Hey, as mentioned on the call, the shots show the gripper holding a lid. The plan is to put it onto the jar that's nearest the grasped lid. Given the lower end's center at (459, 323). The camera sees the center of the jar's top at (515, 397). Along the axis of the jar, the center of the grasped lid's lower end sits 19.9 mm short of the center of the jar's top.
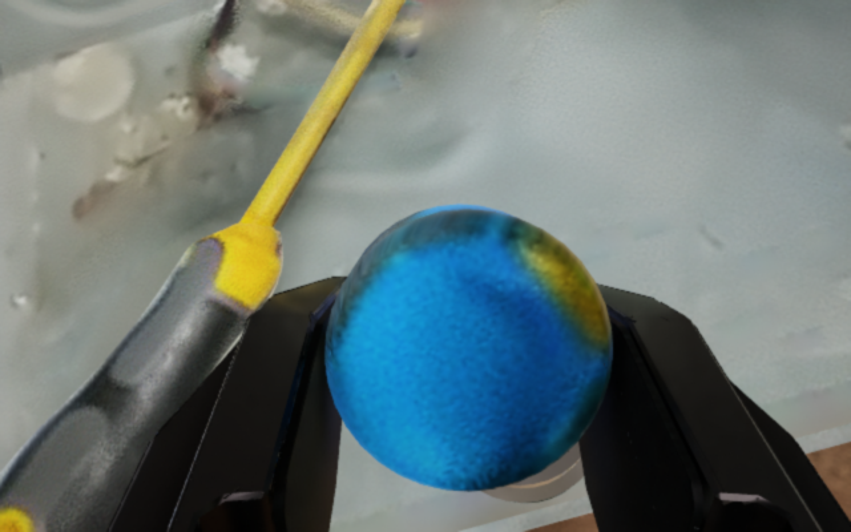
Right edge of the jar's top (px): (601, 395)
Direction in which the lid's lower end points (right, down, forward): [-0.02, -0.13, 0.99]
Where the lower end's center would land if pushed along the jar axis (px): (473, 353)
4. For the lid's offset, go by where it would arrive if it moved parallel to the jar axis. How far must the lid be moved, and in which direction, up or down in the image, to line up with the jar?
7.5 mm down
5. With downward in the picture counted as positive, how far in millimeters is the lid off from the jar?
-7.5 mm
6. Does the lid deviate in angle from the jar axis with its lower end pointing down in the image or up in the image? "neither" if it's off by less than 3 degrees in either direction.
Up
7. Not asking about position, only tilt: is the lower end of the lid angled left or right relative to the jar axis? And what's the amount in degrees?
Left, 9.5 degrees
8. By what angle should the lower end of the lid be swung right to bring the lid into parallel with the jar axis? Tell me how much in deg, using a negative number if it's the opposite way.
9.5
